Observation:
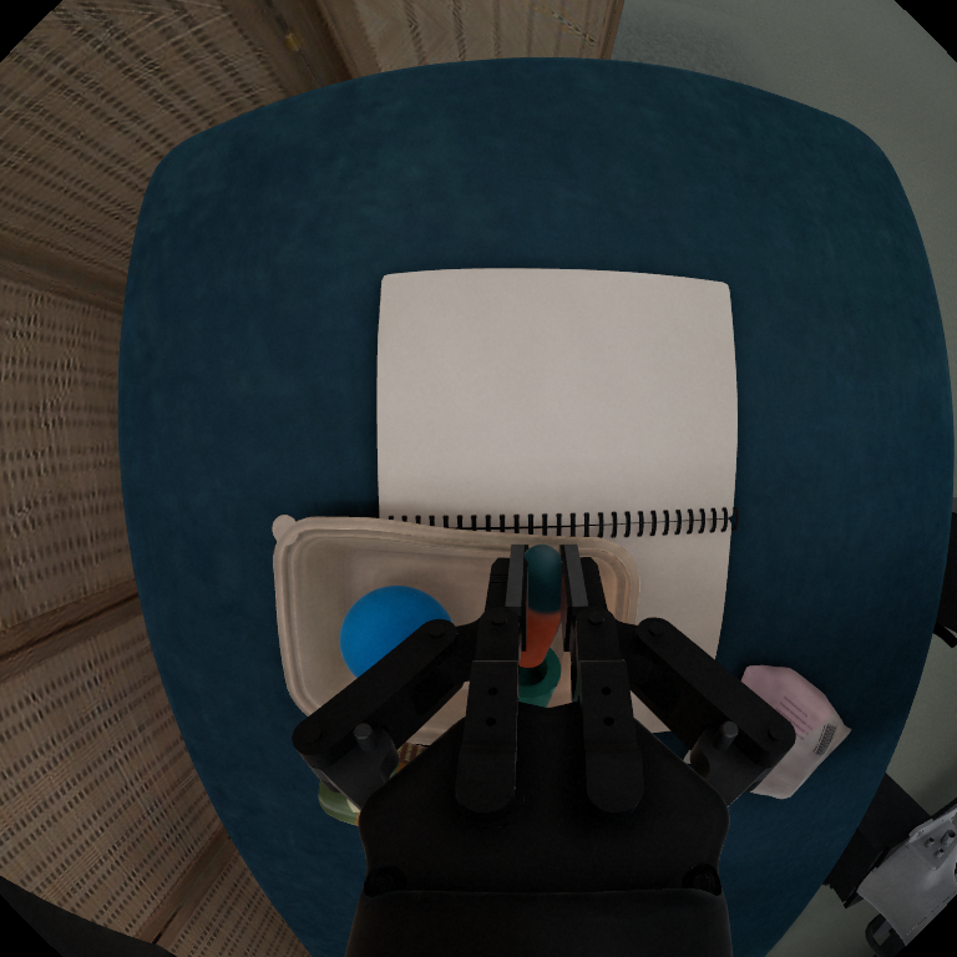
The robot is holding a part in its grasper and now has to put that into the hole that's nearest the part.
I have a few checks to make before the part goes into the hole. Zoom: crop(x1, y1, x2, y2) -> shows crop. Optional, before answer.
crop(440, 540, 620, 720)
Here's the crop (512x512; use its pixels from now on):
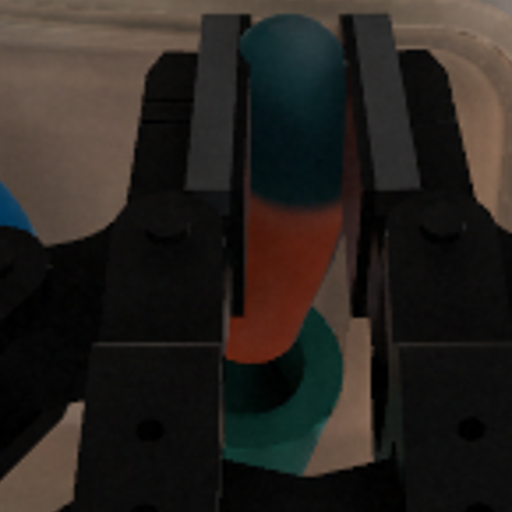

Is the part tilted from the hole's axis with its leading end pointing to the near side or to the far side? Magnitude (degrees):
near side, 4°

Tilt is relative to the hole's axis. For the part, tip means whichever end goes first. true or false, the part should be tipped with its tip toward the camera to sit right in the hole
false

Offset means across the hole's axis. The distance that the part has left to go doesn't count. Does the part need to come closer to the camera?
Yes.

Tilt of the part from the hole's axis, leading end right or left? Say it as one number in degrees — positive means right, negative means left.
-1

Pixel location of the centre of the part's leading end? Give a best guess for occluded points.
(242, 315)

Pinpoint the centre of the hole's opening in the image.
(242, 359)

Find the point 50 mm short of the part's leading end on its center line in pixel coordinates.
(307, 97)

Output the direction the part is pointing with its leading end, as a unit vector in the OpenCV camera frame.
[-0.10, 0.84, 0.53]

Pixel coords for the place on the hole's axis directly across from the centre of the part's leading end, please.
(252, 327)

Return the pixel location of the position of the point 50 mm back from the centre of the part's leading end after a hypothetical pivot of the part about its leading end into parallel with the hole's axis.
(298, 113)

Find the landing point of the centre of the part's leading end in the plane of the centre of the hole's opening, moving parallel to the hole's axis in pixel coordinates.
(232, 348)
